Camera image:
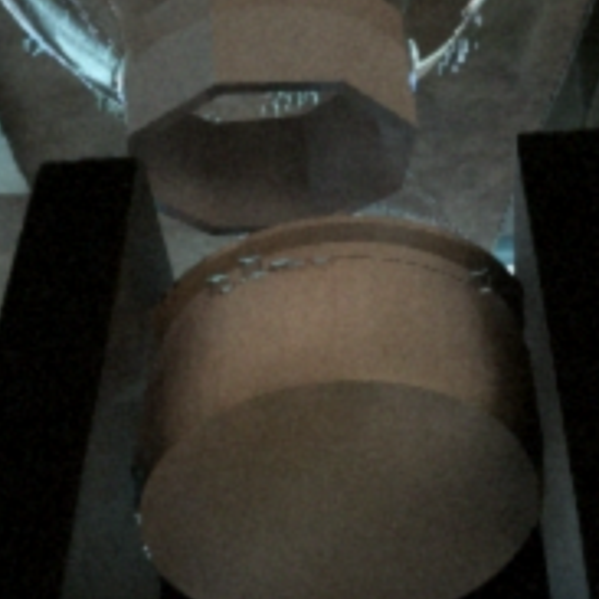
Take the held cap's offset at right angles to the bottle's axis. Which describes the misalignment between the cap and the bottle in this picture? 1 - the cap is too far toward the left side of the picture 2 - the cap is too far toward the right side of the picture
2
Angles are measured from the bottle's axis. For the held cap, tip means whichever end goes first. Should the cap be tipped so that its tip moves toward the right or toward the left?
Its tip should move toward the left.
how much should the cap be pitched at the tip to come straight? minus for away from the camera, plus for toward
+20.3°
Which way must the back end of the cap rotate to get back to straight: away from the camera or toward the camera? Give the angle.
Away from the camera, 20.3°
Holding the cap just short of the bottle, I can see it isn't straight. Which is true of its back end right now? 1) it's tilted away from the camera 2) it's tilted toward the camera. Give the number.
2
